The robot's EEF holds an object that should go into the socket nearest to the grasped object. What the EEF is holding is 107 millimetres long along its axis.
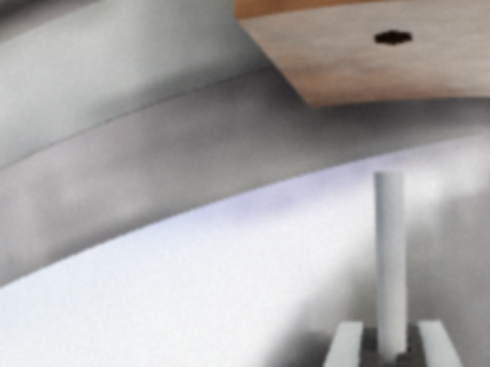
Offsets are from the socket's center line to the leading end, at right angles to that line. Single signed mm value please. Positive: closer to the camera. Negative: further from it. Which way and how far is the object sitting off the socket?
-2
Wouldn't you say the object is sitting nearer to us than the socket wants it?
No
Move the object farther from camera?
No
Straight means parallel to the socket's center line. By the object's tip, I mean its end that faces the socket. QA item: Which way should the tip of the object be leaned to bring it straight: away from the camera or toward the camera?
The tip should be leaned 10.2° away from the camera.
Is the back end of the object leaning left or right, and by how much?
Left, 2.2°
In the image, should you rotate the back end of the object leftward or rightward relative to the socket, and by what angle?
Rightward, 2.2°
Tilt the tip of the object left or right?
Left
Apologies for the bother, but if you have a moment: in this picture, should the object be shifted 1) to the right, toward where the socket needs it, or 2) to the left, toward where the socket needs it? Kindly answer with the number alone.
1
